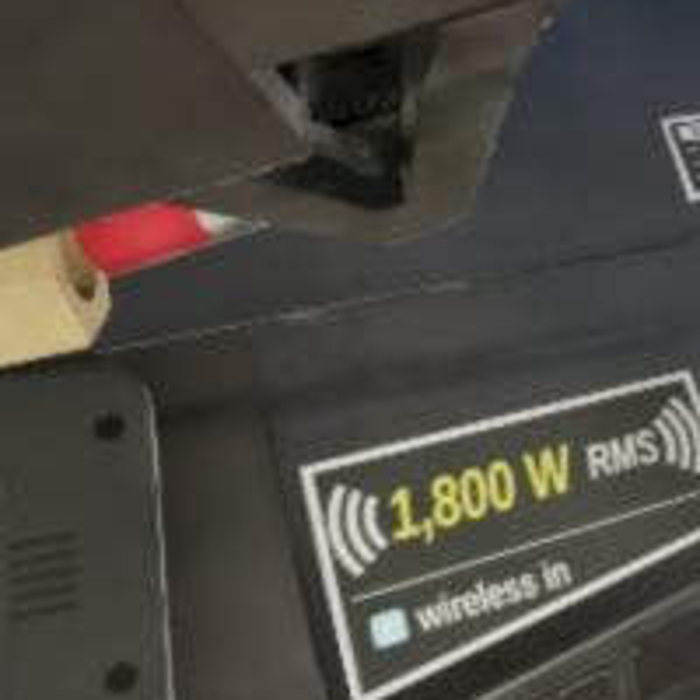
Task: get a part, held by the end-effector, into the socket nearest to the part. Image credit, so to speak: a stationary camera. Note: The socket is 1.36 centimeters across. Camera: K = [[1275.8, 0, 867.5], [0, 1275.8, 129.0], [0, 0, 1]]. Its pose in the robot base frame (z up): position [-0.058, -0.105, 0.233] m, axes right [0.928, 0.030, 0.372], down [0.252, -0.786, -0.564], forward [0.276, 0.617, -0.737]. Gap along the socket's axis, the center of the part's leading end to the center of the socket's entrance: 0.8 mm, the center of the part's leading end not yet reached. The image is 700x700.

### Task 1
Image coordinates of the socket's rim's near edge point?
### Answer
(58, 245)

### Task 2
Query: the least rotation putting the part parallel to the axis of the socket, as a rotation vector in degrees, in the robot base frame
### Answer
[-5, 13, 0]

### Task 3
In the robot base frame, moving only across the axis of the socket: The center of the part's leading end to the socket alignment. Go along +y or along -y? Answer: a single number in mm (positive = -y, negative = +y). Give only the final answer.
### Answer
0.5

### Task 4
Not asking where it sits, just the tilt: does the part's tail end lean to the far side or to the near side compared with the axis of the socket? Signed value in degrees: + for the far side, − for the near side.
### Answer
-11.9

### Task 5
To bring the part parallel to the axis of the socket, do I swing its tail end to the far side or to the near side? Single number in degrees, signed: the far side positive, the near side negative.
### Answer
11.9

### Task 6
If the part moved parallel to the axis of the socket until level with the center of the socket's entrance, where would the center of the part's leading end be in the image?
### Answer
(77, 238)

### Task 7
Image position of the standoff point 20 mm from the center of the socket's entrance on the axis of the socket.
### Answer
(269, 202)

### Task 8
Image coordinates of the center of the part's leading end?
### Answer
(85, 237)

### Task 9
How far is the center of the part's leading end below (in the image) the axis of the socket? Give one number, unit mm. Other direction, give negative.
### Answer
-0.3

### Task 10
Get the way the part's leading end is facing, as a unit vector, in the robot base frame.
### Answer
[-0.82, -0.34, -0.45]

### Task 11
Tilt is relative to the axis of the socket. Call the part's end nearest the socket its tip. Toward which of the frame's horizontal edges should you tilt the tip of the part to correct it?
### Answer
Toward the top edge

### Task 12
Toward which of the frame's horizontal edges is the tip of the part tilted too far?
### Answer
Toward the bottom edge

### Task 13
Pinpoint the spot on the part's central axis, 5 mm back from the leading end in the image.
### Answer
(130, 222)

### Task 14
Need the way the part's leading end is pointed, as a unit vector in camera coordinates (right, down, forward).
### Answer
[-0.94, 0.32, -0.11]
